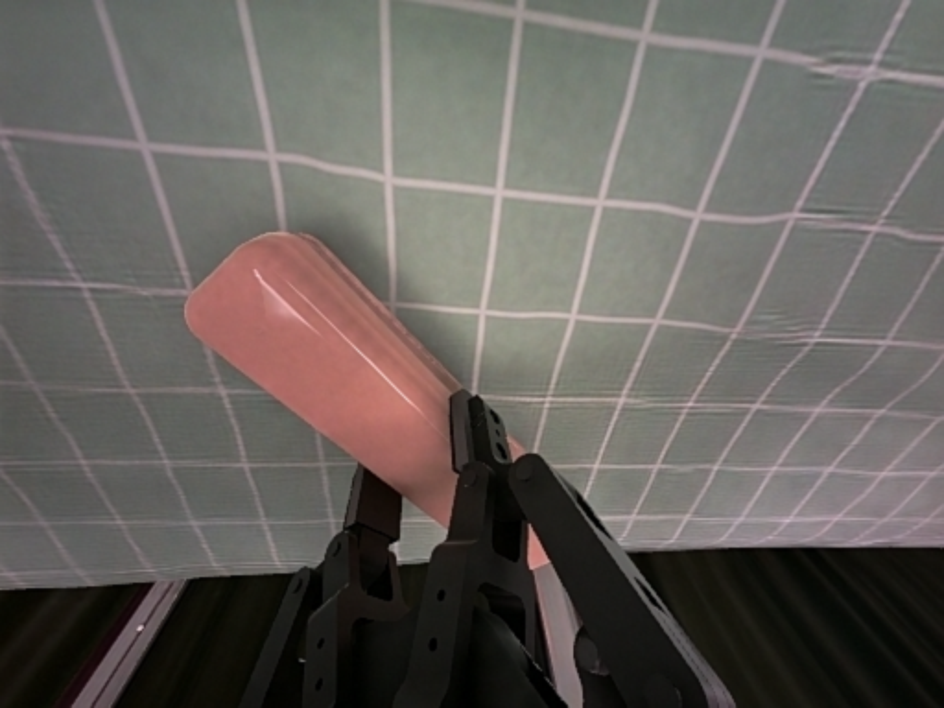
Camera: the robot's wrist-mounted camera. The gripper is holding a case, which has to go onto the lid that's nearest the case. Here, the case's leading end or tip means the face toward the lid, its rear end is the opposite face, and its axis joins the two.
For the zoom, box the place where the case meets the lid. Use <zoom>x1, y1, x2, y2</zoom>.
<zoom>40, 80, 620, 660</zoom>
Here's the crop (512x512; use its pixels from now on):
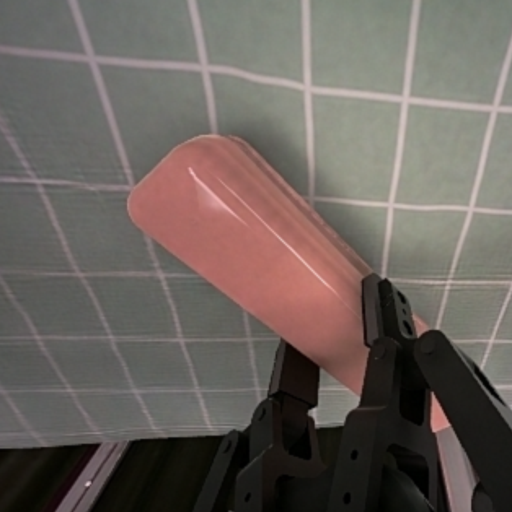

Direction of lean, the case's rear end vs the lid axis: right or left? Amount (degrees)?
4° left

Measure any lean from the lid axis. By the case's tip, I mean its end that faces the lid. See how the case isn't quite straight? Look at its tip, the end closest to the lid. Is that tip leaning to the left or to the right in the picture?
Right

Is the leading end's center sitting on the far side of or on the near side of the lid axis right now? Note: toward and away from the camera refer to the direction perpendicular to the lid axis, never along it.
Near side

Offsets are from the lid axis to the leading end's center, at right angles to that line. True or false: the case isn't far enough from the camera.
True
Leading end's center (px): (341, 308)
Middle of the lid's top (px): (340, 299)
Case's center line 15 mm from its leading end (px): (337, 330)
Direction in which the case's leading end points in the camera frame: [0.00, -0.50, 0.86]
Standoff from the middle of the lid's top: 13.1 mm
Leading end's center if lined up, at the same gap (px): (339, 316)
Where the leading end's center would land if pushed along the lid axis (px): (342, 292)
